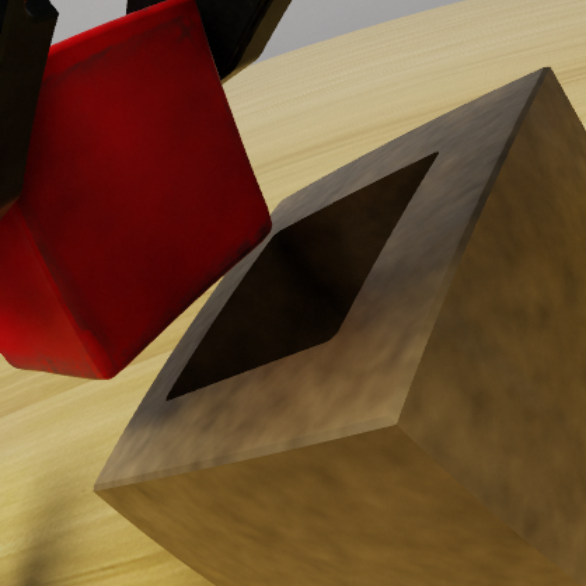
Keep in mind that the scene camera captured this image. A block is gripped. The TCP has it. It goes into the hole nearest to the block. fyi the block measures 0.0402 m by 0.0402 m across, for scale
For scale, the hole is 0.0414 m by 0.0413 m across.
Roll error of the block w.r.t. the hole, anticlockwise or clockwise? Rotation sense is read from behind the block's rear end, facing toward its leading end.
clockwise
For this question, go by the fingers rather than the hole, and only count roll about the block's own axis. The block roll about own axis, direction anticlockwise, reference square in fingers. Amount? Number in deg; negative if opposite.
-5.0
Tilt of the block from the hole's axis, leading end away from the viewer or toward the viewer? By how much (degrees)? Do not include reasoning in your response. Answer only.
away, 5.5°
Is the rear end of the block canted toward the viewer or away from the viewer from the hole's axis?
toward
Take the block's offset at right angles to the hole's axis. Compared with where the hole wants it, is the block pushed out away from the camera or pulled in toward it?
Pushed out
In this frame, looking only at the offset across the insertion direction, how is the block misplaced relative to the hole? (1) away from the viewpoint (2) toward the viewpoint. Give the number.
1
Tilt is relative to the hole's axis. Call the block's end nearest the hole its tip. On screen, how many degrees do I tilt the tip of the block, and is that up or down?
14.2°, up
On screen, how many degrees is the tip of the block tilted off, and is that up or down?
14.2°, down
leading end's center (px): [134, 302]
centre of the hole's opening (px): [296, 272]
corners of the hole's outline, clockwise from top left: [275, 233], [441, 149], [334, 339], [163, 402]
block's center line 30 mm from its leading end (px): [57, 127]
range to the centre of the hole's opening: 10.7 cm
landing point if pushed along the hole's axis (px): [179, 351]
